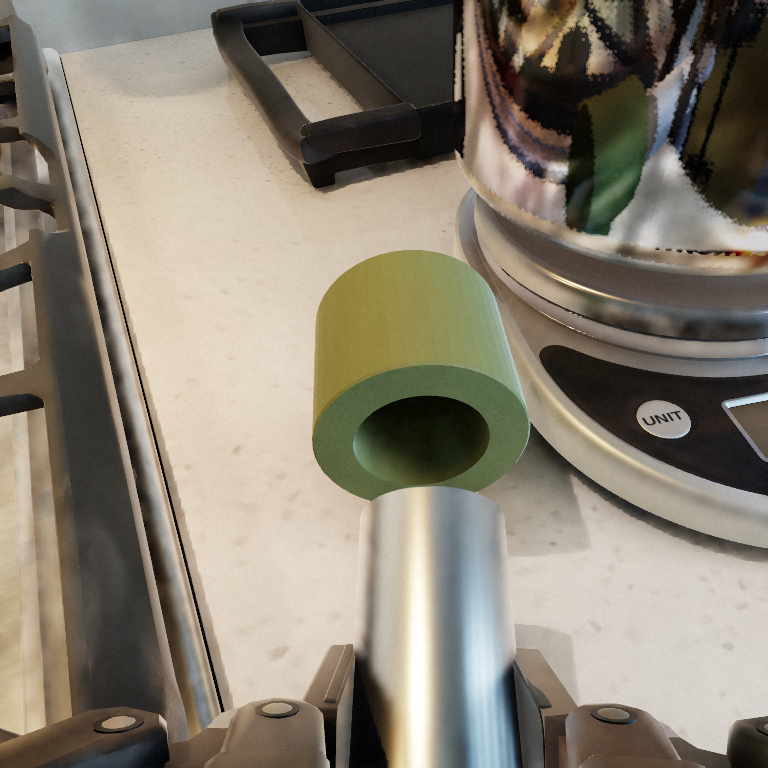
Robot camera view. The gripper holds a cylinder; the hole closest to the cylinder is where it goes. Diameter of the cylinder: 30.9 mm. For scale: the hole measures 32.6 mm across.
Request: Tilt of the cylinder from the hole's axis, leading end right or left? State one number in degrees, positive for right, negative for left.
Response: +6
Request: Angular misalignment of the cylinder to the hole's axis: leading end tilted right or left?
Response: Right
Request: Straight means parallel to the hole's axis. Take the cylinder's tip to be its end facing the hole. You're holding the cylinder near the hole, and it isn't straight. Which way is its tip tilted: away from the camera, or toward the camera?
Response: toward
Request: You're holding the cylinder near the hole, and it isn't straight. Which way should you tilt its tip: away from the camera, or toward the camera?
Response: away
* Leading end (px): [431, 520]
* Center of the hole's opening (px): [421, 443]
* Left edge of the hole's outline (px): [354, 451]
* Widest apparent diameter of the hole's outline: 137 px
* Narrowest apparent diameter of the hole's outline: 88 px
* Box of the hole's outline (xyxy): [353, 395, 489, 485]
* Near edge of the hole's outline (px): [415, 396]
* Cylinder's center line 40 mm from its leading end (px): [435, 725]
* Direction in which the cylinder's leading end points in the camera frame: [0.03, -0.79, 0.61]
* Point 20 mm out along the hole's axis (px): [430, 513]
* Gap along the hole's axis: 21.5 mm
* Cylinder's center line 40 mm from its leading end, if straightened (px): [456, 716]
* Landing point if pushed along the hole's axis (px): [422, 444]
